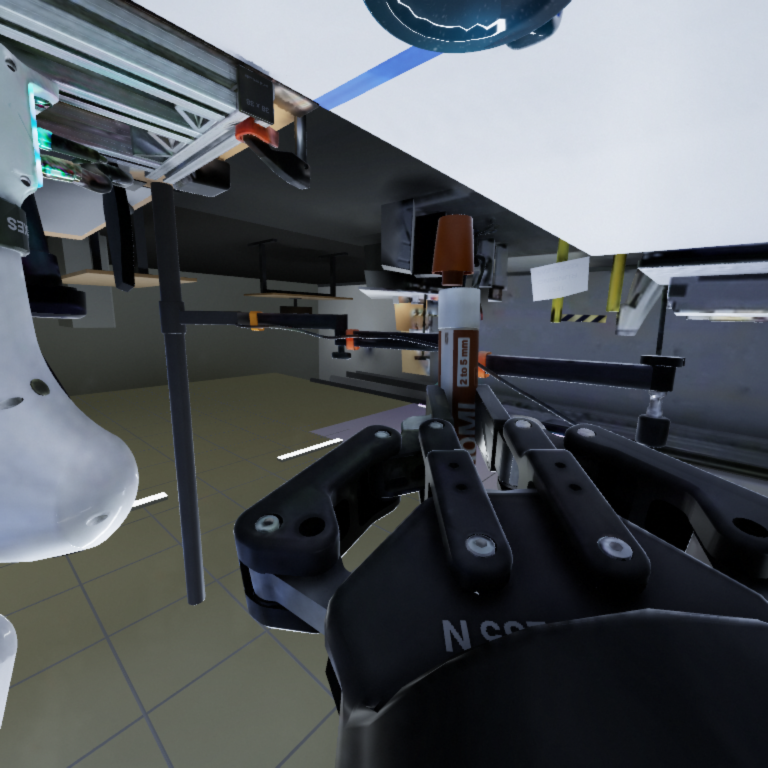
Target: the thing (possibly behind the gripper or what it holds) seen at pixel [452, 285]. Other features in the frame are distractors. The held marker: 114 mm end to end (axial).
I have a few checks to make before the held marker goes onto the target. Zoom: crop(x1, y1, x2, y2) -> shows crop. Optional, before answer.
crop(390, 260, 490, 360)
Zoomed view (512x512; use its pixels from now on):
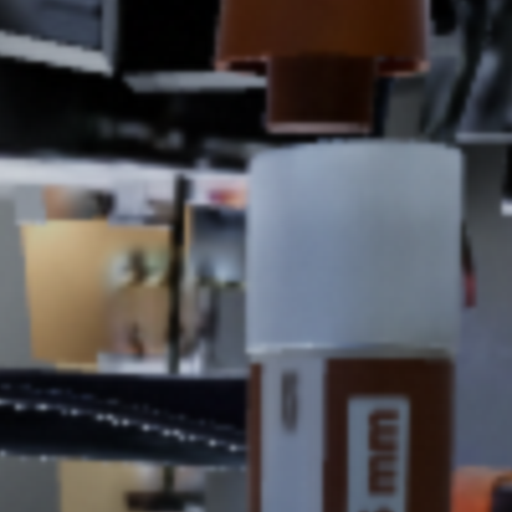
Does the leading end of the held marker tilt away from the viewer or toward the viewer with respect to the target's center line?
Away
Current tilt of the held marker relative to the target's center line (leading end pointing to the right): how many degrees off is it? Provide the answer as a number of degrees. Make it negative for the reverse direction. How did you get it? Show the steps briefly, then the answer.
Leading end at (354, 156)
20 mm back along its center line: (350, 393)
If it were straight, that would be at (342, 393)
The difference has a component of 8.2 px to the right
At about 11.78 px/mm, that's 8.2 / 11.78 = 0.7 mm
Its rear end leans asin(0.7 / 20) = 2° that way, so its leading end points to the left
=> -2
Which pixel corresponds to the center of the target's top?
(318, 128)
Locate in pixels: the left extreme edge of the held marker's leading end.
(248, 159)
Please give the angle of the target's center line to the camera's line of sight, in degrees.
85 deg
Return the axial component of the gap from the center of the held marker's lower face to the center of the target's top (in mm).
2.7 mm
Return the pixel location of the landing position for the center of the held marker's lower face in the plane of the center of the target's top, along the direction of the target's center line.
(356, 123)
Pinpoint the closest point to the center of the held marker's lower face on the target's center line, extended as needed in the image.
(316, 160)
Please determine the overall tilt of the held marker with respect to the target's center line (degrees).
5 deg
